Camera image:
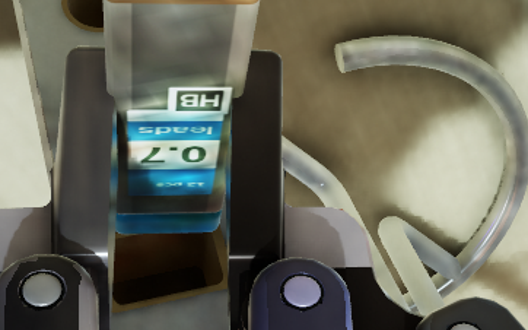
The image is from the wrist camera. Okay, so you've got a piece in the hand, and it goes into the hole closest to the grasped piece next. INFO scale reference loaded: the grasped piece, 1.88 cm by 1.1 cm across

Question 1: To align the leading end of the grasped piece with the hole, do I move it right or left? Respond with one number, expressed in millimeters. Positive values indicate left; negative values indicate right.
0
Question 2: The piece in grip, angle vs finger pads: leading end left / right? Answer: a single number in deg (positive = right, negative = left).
-1
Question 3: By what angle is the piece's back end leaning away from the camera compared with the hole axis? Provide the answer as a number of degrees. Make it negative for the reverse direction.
-2
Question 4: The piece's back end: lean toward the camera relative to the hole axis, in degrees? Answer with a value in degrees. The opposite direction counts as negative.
2
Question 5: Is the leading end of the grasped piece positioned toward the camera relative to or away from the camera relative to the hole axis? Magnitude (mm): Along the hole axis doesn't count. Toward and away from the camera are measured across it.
away, 2 mm
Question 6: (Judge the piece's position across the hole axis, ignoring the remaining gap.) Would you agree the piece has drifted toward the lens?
No
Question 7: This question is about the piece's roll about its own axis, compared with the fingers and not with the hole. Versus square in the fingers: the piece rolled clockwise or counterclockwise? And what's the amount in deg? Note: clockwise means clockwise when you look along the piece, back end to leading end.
counterclockwise, 2°
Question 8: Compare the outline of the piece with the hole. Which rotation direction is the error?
Clockwise
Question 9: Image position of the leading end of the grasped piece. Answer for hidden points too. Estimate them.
[165, 208]
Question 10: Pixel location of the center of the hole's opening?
[163, 262]
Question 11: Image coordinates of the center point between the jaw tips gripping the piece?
[173, 95]
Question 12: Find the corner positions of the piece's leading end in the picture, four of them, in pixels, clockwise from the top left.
[112, 182], [216, 180], [219, 234], [113, 237]
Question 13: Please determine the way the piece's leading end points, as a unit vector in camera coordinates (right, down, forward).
[-0.14, 0.46, 0.88]
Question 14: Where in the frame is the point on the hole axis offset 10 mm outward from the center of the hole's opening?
[164, 241]
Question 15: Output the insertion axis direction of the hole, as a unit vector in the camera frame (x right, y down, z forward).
[-0.15, 0.48, 0.86]
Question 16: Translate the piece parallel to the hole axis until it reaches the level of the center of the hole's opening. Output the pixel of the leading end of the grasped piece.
[162, 254]
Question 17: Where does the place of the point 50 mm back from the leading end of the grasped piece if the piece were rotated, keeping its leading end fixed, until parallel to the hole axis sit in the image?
[178, 51]
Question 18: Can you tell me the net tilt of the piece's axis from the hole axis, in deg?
2°
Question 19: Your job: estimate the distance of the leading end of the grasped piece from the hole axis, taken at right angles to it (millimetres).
2 mm
